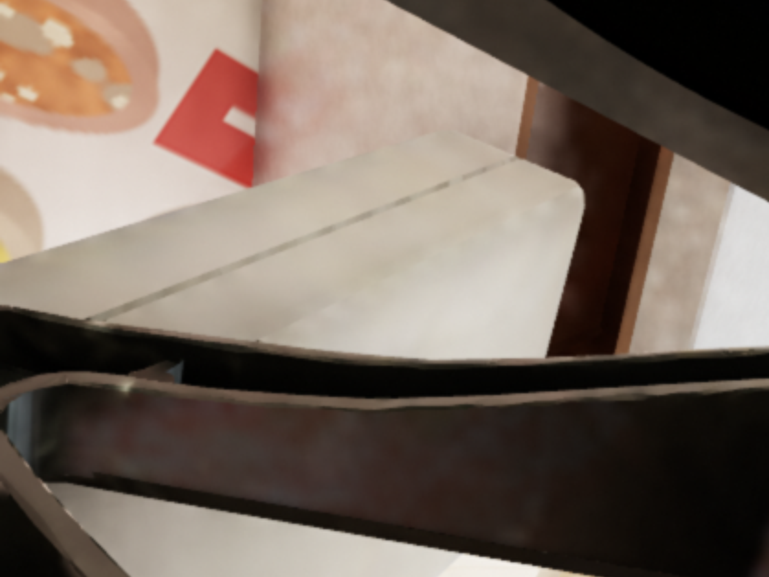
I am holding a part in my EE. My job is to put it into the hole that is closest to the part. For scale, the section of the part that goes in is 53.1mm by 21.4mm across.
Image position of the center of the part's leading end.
(484, 324)

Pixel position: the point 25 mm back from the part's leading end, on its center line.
(372, 395)

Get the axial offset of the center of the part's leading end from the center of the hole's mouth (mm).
13 mm

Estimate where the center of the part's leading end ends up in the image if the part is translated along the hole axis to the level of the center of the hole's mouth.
(548, 298)

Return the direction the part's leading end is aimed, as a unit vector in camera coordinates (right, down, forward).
[0.44, -0.20, 0.88]

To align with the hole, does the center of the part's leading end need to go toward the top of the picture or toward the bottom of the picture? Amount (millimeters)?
Up, 3 mm

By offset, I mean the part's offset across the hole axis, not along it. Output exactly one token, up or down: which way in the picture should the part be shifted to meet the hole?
up

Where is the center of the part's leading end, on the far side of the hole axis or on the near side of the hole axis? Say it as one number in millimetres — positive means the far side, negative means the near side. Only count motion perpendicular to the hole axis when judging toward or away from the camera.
6

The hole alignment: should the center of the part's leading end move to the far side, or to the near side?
Near side

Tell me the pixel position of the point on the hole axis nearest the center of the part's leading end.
(501, 292)

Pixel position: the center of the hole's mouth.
(566, 268)

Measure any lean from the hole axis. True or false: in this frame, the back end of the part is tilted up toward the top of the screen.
False

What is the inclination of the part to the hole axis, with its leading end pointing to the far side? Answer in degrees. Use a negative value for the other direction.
16
